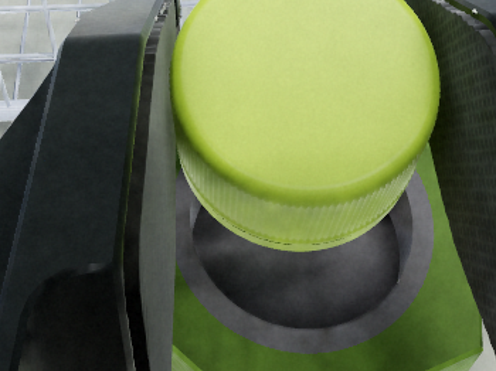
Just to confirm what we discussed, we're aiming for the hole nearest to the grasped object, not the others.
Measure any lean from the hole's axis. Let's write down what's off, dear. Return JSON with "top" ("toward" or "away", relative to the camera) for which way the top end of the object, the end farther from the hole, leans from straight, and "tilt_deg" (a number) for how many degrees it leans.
{"top": "toward", "tilt_deg": 10.0}
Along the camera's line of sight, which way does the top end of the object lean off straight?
Toward the camera
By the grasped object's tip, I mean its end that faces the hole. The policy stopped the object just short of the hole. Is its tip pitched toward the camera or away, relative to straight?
Its tip is pitched away from the camera.
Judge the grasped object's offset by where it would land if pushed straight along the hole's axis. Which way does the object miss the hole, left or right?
left
